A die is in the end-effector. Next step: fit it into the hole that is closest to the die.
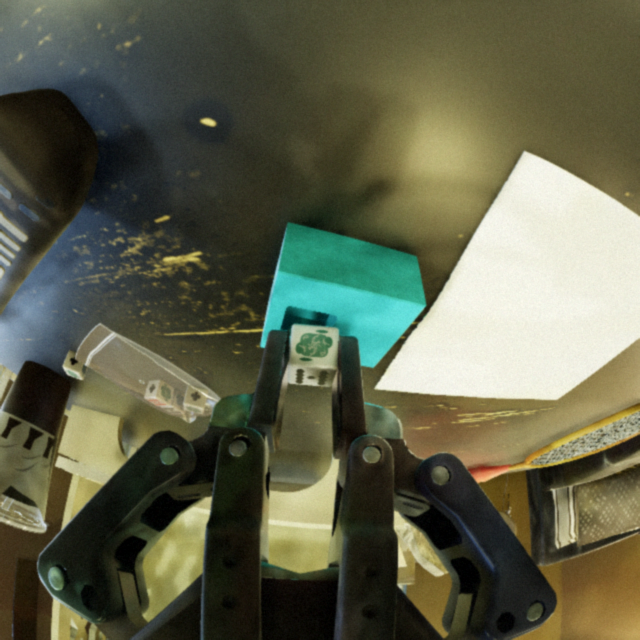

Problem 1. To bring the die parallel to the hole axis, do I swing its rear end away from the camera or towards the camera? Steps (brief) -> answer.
Leading end at [314, 335]
10 mm back along its center line: [312, 361]
If it were straight, that would be at [312, 360]
The difference has a component of 0.8 px away from the camera
At about 1.43 px/mm, that's 0.8 / 1.43 = 0.6 mm
Its rear end leans asin(0.6 / 10) = 3° that way, so its leading end points towards the camera
=> Towards
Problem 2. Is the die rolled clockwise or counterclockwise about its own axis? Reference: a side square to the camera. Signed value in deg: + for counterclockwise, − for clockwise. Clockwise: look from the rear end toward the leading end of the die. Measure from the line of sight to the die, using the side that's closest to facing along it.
-3
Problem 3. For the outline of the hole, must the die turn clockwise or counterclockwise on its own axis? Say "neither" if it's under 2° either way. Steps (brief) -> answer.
Across its leading end, its midline runs from [291, 333] to [336, 337]
Matched to the hole, that would run from [291, 332] to [335, 339]
So it's rolled about 9° counterclockwise
=> Clockwise
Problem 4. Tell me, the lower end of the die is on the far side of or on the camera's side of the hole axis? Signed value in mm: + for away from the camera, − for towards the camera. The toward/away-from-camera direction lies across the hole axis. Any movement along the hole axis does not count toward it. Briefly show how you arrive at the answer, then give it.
Leading end at [314, 335], hole at [307, 325]
Gap along the axis ≈ 3.0 mm
Pushed straight in, it lands at [314, 328]
Its miss has a component of 2.8 px away from the camera
Scale that way ≈ 1.6 px/mm
Offset = 2.8 / 1.6 = 1.7 mm
=> 1.7
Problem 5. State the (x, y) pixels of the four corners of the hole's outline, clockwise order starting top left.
[287, 305], [338, 316], [324, 342], [278, 333]
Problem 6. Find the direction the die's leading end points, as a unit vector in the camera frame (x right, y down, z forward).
[0.04, -0.84, 0.55]
